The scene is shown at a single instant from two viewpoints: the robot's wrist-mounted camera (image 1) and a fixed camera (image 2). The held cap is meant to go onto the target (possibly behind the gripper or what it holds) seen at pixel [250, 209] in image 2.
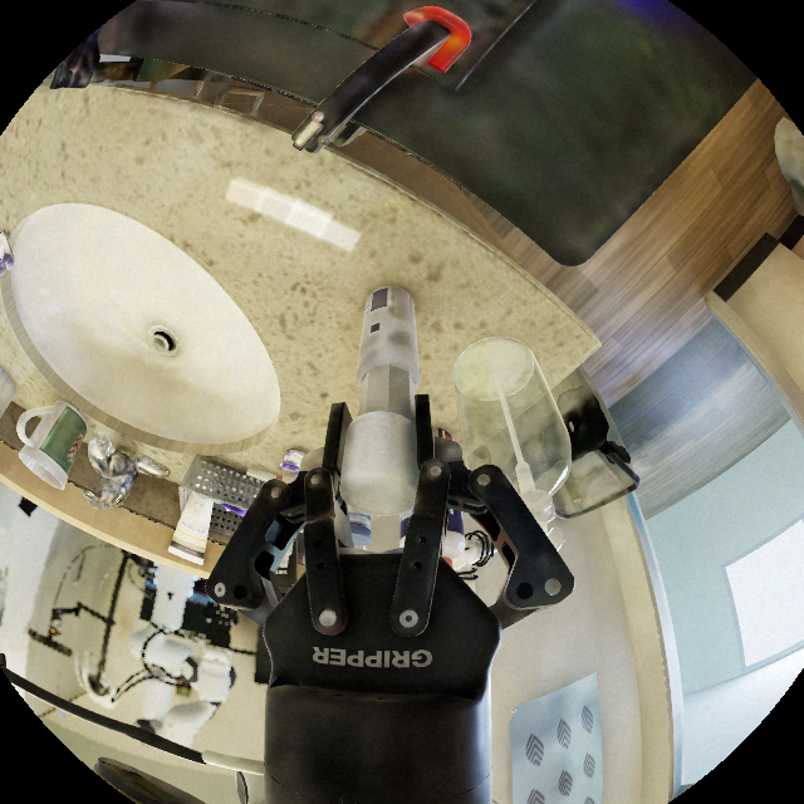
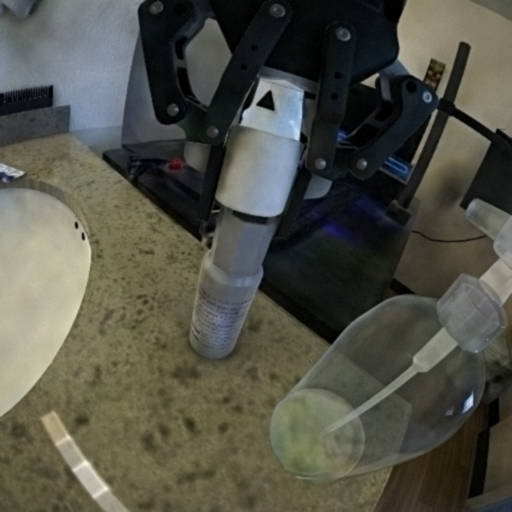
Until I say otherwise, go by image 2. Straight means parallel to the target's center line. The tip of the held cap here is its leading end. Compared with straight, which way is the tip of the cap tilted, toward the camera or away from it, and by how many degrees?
Toward the camera, 7°
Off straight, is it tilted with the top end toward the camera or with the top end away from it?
Top away
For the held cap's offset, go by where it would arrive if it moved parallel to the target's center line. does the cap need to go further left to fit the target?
no
